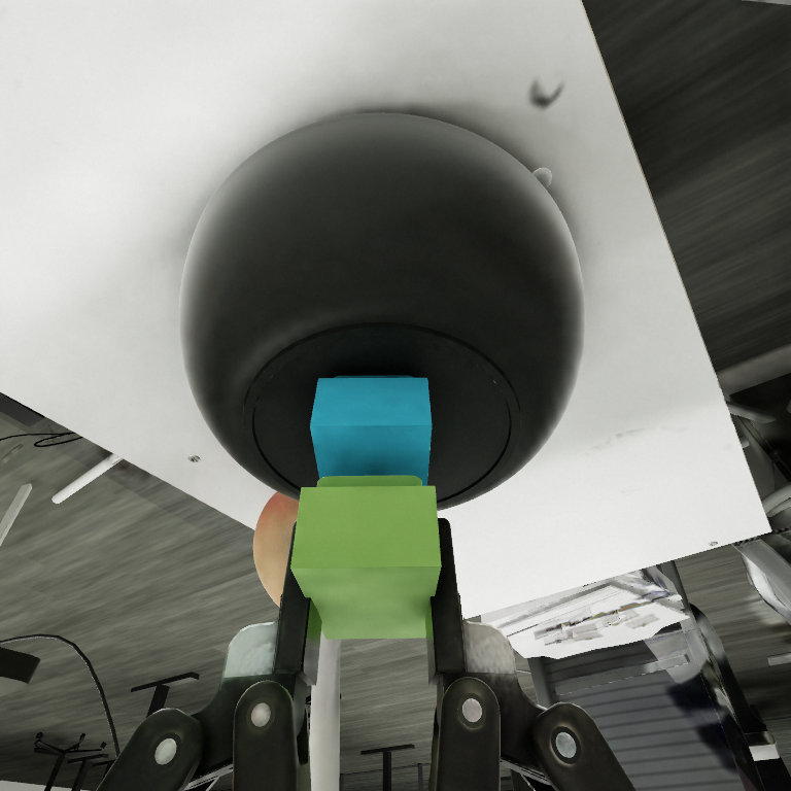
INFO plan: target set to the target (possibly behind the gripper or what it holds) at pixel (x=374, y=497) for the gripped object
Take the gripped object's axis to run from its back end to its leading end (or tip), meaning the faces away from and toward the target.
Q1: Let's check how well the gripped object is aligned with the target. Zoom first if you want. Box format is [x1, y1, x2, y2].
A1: [200, 300, 540, 640]
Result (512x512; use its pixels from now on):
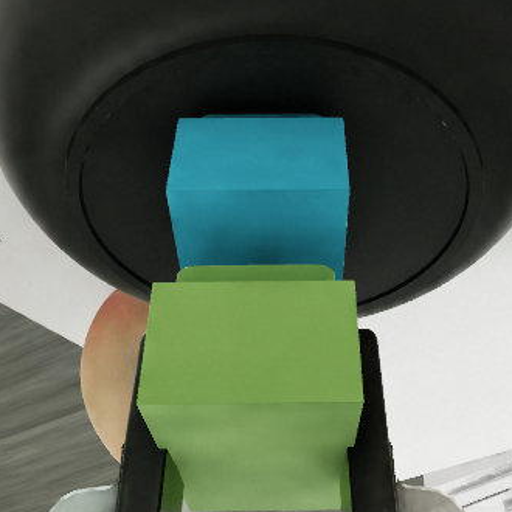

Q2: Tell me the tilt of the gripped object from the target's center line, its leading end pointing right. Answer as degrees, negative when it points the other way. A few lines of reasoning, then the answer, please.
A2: Leading end at x=261, y=339
20 mm back along its center line: x=259, y=444
If it were straight, that would be at x=258, y=439
The difference has a component of 1.2 px right
At about 5.62 px/mm, that's 1.2 / 5.62 = 0.2 mm
Its back end leans asin(0.2 / 20) = 1° that way, so its leading end points left
Final answer: -1

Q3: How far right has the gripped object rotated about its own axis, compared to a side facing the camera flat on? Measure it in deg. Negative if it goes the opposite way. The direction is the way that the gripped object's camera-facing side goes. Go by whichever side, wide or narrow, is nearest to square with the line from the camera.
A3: -3

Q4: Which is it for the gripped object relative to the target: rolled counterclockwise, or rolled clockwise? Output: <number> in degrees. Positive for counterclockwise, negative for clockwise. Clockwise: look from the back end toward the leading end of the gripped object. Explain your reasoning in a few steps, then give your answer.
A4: Across its leading end, its midline runs from x=194, y=339 to x=328, y=338
Matched to the target, that would run from x=194, y=340 to x=328, y=338
So it's rolled about 0°
Final answer: 0

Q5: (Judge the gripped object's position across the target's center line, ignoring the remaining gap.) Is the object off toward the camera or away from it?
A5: away

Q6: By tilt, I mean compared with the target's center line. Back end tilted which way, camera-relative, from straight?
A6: Away from the camera.

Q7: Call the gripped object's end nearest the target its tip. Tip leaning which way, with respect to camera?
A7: Toward the camera.

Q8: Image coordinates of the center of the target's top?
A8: x=263, y=297

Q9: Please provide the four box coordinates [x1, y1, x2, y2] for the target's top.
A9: [163, 188, 350, 376]

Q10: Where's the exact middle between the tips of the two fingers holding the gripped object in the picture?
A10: x=260, y=345

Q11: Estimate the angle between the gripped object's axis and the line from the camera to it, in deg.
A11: 66

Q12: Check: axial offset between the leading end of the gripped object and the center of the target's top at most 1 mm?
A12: No

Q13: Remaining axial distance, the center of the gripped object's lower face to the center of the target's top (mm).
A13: 8.5 mm

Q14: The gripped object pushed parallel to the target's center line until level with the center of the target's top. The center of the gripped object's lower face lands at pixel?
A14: x=262, y=302

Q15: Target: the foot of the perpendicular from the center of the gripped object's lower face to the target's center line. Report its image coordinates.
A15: x=262, y=334
